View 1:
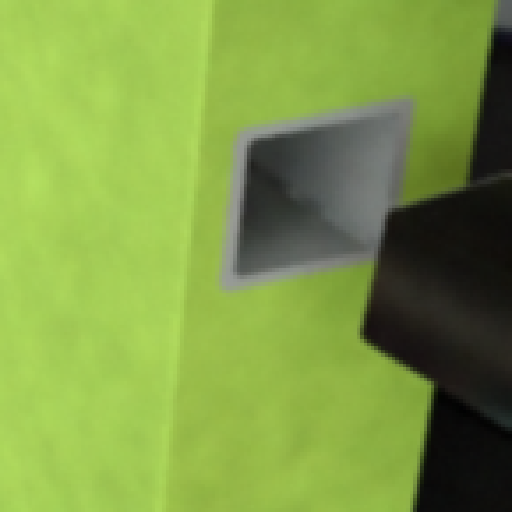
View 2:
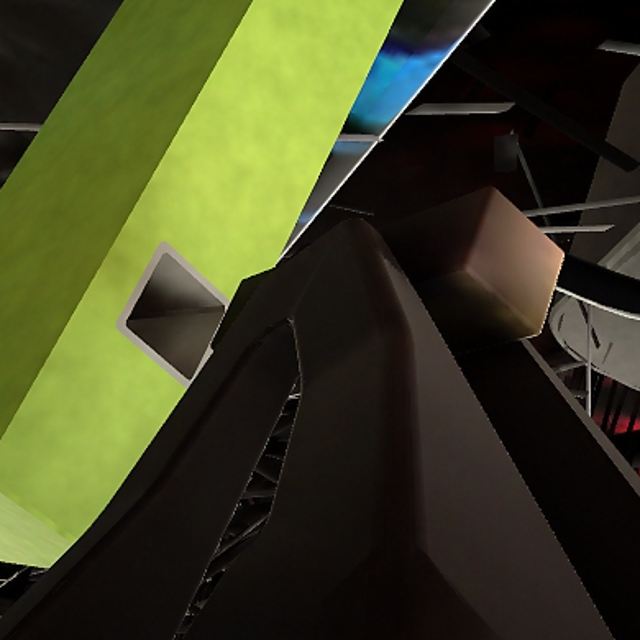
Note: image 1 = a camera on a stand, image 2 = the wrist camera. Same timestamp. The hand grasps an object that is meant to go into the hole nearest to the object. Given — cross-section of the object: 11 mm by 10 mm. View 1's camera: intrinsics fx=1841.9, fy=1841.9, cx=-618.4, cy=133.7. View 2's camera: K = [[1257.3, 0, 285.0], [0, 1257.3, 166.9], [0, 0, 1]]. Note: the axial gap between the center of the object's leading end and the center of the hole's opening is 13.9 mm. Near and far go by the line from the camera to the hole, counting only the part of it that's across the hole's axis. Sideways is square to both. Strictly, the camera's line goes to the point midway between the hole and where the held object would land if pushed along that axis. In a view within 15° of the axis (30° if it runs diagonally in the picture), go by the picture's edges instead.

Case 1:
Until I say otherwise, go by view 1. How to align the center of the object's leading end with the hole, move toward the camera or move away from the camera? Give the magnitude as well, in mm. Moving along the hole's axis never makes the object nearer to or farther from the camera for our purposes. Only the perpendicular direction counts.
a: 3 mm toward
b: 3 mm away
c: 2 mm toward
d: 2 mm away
b

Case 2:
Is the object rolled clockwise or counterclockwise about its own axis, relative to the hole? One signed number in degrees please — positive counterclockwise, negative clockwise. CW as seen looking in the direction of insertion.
-1

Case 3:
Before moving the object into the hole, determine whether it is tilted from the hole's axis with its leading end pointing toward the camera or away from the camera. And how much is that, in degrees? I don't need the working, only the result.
toward, 10°

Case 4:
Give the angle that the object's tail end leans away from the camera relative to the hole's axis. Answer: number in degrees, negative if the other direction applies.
10
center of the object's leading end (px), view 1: (431, 255)
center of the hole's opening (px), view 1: (316, 195)
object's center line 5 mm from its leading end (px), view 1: (499, 291)
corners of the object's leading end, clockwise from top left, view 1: (382, 207), (510, 168), (477, 300), (353, 341)
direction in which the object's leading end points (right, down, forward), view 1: [-0.38, -0.40, 0.83]
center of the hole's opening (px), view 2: (177, 316)
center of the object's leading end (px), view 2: (258, 339)
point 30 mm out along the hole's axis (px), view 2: (355, 299)
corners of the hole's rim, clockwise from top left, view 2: (164, 250), (227, 307), (190, 382), (123, 324)
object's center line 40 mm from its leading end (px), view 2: (515, 258)
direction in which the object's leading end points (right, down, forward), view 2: [-0.61, 0.29, 0.74]
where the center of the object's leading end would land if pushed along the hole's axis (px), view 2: (181, 344)
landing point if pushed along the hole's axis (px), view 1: (290, 169)

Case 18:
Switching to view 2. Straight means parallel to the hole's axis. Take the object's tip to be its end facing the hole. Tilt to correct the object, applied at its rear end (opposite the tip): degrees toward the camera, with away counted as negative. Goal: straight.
-5°

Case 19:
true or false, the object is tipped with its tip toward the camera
false

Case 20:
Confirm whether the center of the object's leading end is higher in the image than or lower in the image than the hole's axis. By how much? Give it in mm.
lower, 4 mm

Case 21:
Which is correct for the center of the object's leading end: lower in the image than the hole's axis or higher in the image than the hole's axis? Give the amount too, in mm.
lower, 4 mm
